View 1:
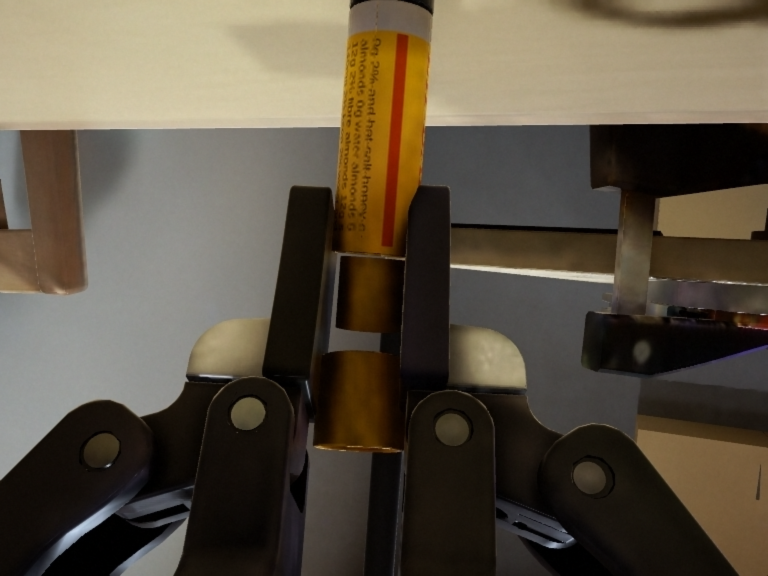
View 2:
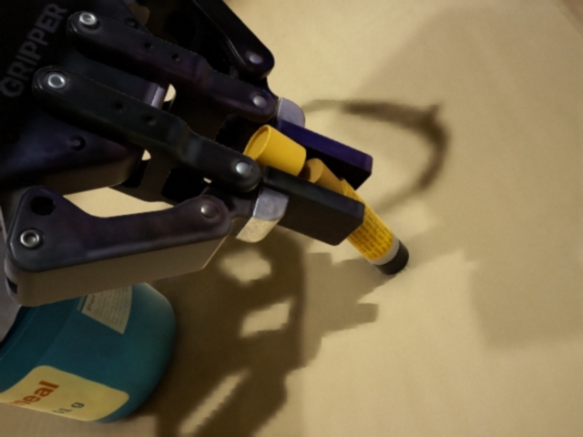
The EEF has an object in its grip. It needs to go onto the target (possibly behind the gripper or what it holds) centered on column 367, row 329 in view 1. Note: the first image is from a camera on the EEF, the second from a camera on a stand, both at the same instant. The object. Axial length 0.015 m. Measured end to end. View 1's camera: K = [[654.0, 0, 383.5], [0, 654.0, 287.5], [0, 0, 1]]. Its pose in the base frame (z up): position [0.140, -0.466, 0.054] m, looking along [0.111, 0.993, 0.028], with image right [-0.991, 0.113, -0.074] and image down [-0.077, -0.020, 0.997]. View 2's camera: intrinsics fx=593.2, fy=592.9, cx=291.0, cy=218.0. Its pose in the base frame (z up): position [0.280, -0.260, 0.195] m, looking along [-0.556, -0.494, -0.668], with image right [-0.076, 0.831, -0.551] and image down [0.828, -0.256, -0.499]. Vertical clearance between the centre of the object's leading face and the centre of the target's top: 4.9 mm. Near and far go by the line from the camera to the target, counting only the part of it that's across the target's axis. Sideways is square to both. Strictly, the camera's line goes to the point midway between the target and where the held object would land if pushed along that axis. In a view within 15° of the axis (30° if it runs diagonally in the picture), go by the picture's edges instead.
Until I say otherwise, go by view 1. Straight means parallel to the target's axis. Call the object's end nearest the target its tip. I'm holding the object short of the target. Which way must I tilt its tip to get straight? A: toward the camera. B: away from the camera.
A
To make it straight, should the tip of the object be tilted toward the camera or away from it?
The tip should be tilted 19° toward the camera.
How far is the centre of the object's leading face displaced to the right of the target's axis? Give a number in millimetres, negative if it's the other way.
0
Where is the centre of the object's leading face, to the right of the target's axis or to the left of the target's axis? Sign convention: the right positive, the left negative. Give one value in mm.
0
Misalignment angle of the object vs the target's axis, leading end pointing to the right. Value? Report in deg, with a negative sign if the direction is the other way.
-1
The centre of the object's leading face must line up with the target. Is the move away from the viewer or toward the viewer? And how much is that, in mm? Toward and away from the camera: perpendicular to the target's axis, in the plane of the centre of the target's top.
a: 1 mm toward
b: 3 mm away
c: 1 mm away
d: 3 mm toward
b
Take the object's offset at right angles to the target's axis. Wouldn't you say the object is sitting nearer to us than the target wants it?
Yes
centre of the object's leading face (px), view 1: (363, 358)
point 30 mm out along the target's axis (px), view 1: (355, 495)
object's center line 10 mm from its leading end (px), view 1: (360, 417)
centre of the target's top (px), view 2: (308, 172)
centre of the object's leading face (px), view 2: (292, 167)
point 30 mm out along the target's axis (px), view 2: (256, 118)
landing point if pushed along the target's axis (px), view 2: (300, 175)
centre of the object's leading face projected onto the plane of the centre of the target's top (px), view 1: (365, 330)
